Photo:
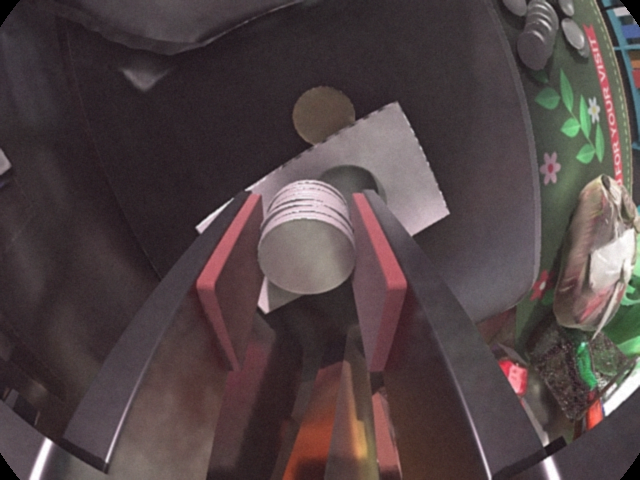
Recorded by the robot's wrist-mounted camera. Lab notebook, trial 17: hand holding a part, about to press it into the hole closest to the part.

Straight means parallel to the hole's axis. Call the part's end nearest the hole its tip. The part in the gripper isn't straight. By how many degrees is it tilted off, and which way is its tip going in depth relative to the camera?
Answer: 12°, tip toward the camera

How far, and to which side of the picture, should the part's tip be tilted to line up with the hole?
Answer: 3° to the left

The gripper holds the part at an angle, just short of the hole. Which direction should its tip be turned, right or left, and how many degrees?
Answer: Left, 3 degrees
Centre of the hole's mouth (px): [347, 204]
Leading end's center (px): [308, 216]
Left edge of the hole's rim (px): [306, 212]
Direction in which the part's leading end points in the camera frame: [-0.01, -0.58, 0.82]
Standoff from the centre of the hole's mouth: 7.2 mm
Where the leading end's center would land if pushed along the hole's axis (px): [308, 210]
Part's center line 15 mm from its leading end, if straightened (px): [306, 234]
